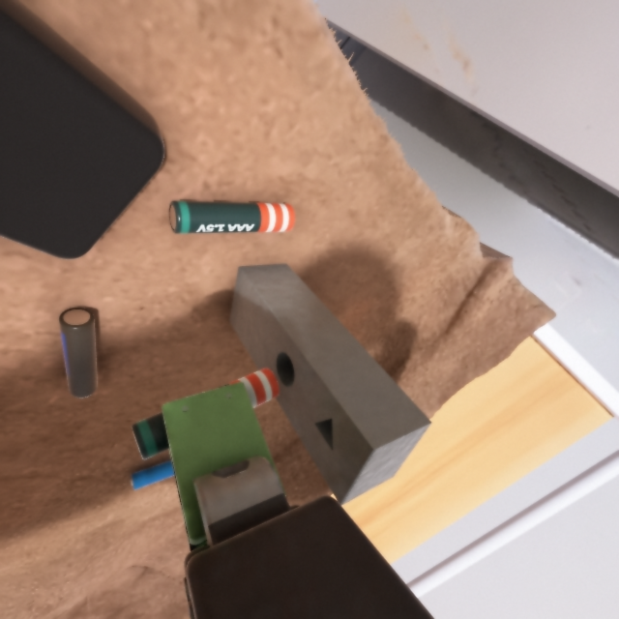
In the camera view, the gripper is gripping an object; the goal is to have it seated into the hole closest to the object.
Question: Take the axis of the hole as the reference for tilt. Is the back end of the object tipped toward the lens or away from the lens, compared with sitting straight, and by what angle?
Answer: Away from the lens, 4°
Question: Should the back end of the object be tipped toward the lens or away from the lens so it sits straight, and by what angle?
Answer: Toward the lens, 4°
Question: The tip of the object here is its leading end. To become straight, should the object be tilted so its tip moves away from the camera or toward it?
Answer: It should be tilted so its tip moves away from the camera.
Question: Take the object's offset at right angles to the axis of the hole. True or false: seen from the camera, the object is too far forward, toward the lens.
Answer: True
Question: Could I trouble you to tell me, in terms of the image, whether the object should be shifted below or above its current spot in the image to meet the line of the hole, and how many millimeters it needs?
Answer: Above, 2.8 mm
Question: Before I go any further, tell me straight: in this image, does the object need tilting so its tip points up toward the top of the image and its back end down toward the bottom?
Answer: No
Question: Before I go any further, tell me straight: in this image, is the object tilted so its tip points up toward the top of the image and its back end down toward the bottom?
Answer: Yes
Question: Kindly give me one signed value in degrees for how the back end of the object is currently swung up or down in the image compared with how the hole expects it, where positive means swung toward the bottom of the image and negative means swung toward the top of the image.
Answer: +9°
